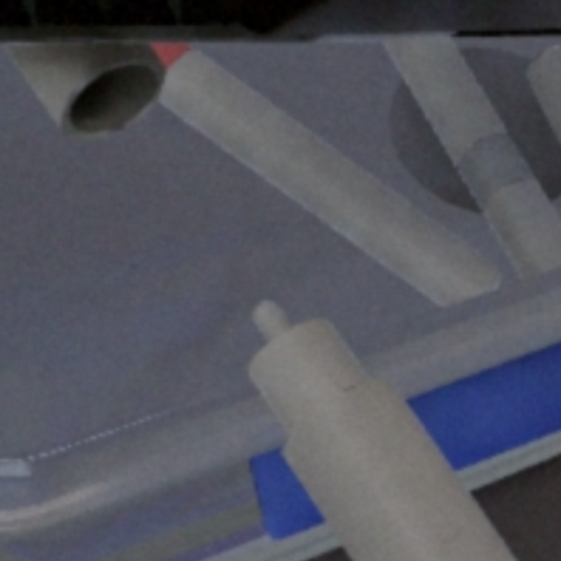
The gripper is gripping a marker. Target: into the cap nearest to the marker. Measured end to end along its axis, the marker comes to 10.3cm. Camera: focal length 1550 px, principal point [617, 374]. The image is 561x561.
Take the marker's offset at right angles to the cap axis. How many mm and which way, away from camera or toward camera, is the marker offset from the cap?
2.2 mm toward the camera.
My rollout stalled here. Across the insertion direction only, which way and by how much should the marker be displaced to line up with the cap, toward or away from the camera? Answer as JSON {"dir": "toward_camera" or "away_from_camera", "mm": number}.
{"dir": "away_from_camera", "mm": 2.2}
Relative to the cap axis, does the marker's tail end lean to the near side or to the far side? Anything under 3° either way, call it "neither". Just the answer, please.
neither
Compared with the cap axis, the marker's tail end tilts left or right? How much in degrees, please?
1° left
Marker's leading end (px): [259, 304]
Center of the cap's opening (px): [114, 98]
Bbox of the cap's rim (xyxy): [69, 64, 157, 131]
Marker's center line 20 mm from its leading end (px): [358, 450]
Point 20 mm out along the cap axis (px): [206, 230]
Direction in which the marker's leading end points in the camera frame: [-0.58, -0.78, 0.24]
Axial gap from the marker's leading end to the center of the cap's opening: 31.8 mm
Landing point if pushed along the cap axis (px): [108, 89]
